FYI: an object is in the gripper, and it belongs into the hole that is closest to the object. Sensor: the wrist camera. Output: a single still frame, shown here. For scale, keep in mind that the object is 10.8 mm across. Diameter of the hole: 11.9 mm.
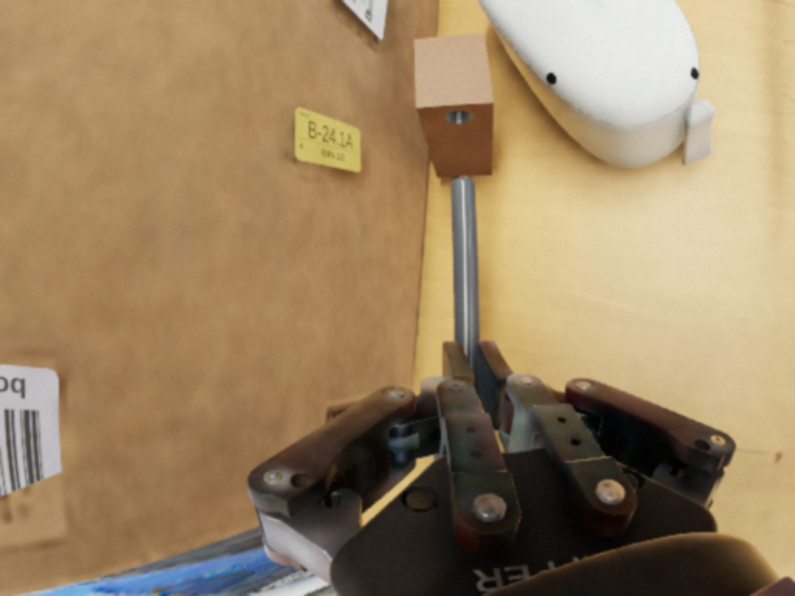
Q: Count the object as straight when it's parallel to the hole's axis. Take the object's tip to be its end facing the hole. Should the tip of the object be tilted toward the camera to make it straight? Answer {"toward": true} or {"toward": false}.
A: {"toward": false}
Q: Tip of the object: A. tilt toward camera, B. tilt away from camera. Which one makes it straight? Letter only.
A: B
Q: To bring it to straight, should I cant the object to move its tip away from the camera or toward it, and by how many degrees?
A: Tip away from the camera, 2°
